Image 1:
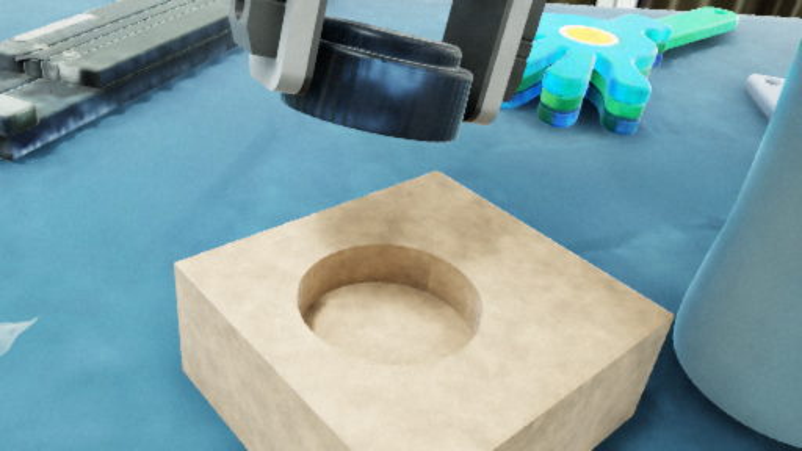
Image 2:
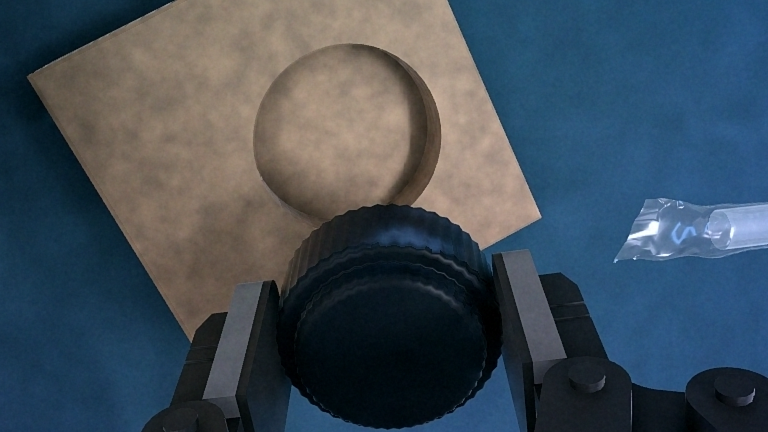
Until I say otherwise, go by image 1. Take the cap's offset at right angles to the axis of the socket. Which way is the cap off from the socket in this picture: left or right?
left
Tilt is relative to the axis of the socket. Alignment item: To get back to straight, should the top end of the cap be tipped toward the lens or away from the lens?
The top end should be tipped 17° toward the lens.
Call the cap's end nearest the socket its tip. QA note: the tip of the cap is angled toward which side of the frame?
Left
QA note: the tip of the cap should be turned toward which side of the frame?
Right
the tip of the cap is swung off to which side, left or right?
left
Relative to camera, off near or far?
Far
